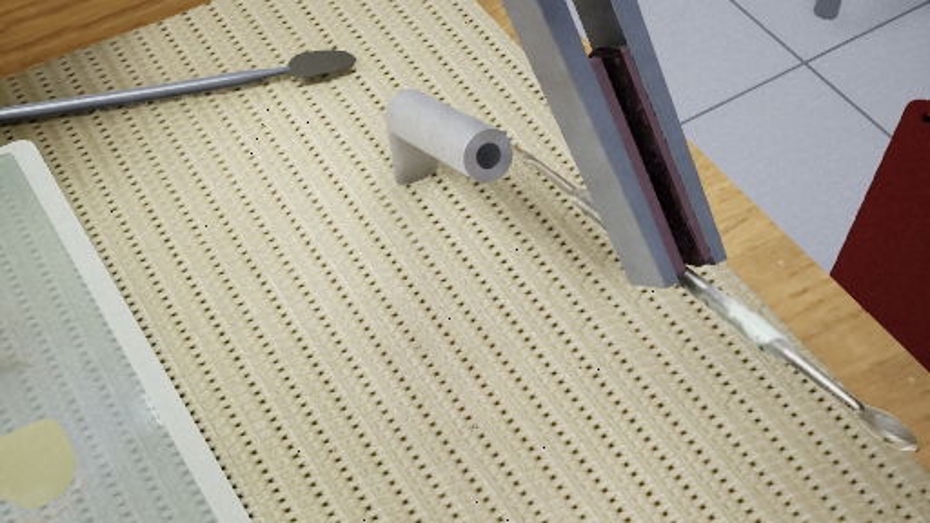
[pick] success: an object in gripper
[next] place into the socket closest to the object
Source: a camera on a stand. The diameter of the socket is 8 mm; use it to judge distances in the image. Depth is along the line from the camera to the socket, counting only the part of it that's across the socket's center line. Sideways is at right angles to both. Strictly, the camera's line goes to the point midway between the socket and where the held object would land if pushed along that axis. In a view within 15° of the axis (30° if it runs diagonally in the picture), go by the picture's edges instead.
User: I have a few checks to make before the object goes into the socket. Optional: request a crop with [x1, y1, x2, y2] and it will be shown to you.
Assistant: [410, 40, 600, 230]
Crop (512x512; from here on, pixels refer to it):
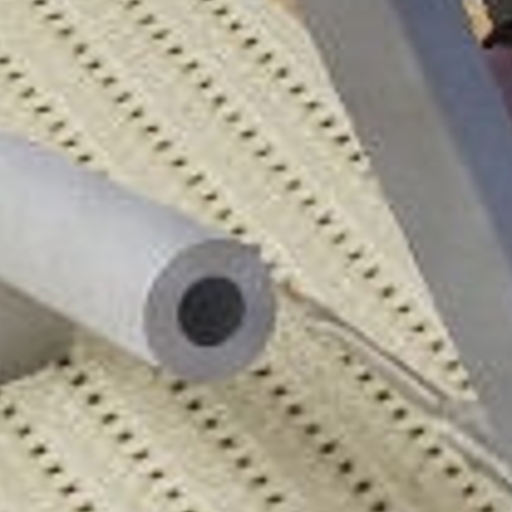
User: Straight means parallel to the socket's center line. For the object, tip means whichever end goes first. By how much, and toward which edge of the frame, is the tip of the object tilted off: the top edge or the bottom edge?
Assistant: 6° toward the top edge
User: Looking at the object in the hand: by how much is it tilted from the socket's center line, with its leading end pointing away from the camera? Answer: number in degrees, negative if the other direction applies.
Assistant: -7
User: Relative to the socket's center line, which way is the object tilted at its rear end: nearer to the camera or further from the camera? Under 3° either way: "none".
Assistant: further
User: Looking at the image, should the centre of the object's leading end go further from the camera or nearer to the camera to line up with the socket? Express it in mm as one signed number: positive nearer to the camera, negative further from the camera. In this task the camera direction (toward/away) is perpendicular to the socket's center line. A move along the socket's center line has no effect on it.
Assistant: -5.9
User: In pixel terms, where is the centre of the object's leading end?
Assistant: [274, 283]
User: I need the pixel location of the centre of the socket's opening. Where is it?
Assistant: [211, 311]
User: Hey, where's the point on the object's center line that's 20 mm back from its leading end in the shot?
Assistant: [369, 354]
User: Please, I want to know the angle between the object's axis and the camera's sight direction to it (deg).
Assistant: 36°
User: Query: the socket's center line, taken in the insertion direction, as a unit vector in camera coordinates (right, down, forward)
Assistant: [-0.41, -0.28, 0.87]
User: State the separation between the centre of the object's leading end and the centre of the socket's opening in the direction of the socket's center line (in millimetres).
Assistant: 20.3 mm
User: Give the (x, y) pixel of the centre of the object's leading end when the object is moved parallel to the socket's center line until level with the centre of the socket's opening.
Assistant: [191, 242]
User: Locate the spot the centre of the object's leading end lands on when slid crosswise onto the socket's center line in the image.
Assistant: [294, 354]
